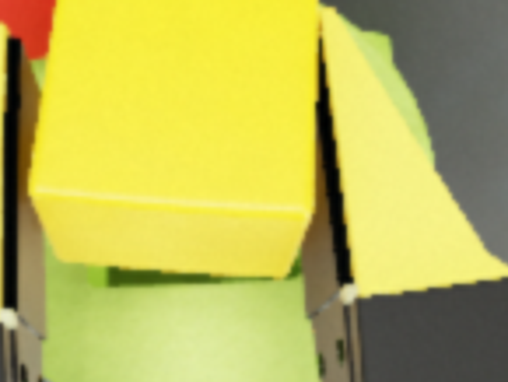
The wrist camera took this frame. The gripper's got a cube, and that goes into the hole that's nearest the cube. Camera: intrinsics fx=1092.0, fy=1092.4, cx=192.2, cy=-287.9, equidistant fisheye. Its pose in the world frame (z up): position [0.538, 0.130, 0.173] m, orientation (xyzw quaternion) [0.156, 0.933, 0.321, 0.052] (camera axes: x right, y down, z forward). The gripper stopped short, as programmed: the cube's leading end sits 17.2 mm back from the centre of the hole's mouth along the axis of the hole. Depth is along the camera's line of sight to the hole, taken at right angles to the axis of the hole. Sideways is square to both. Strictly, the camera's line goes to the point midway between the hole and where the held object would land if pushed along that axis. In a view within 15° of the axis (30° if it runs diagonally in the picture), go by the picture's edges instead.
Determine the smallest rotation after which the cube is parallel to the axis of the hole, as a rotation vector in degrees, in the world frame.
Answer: [-1, 2, 6]
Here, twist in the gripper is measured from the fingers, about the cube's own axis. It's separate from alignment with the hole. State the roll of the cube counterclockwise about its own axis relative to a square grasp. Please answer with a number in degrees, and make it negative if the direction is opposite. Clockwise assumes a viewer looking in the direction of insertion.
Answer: -6
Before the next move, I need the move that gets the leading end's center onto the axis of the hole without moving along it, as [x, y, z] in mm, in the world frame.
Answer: [0.2, -0.5, -2.1]
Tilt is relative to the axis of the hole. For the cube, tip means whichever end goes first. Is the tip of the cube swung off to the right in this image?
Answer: No.
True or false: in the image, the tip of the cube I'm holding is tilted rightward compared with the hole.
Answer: False
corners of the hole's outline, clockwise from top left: (89, 96), (288, 85), (301, 278), (87, 287)
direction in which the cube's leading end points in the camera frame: [-0.01, 0.68, 0.74]
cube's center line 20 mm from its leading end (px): (180, 113)
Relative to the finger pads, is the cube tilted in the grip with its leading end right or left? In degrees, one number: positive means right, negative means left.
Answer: 0
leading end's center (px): (180, 167)
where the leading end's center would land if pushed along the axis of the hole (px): (193, 199)
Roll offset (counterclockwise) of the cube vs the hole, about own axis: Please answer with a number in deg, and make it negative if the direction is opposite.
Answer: -6
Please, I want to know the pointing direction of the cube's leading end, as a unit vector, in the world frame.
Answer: [0.33, 0.93, -0.17]
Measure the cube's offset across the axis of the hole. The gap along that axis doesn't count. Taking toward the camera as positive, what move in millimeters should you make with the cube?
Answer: -2.1 mm
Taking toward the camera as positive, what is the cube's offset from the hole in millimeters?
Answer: 2.1 mm
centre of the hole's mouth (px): (191, 185)
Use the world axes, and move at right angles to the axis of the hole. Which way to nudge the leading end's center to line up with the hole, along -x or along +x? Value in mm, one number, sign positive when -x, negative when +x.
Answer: -0.2
